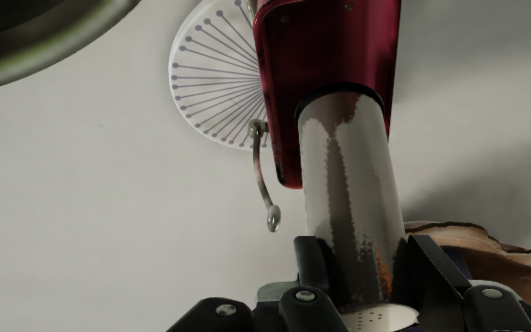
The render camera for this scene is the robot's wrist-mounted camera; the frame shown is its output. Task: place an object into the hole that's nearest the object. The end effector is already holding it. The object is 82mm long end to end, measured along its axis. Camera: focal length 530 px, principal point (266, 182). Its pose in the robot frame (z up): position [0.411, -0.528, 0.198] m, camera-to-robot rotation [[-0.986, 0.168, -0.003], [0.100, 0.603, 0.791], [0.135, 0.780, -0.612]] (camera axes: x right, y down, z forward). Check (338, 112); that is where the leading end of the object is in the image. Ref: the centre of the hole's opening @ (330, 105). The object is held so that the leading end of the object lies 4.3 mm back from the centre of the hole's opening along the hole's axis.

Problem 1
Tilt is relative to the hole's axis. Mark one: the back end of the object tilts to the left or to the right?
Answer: left
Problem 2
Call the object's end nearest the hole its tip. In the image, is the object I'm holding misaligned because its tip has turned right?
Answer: Yes
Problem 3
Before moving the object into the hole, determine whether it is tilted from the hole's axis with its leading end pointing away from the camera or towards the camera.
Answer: Towards
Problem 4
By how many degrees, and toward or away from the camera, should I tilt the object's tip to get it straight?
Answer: 3.1 degrees, away from the camera.
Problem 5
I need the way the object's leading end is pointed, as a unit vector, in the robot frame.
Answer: [-0.11, -0.08, -0.99]
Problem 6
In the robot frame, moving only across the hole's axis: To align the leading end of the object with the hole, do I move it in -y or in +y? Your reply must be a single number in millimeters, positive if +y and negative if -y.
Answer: 0.0
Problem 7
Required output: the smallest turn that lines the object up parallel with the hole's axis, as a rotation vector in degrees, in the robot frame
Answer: [5, -7, 0]
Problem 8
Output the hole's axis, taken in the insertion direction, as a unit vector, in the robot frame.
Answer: [0.00, 0.00, -1.00]
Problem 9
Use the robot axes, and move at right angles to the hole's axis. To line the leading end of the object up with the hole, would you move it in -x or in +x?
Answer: +x
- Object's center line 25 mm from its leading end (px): (345, 165)
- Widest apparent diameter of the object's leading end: 89 px
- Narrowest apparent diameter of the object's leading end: 57 px
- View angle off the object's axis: 50.3 degrees
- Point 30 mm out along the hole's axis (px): (348, 163)
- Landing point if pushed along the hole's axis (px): (336, 104)
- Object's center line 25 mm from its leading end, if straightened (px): (354, 161)
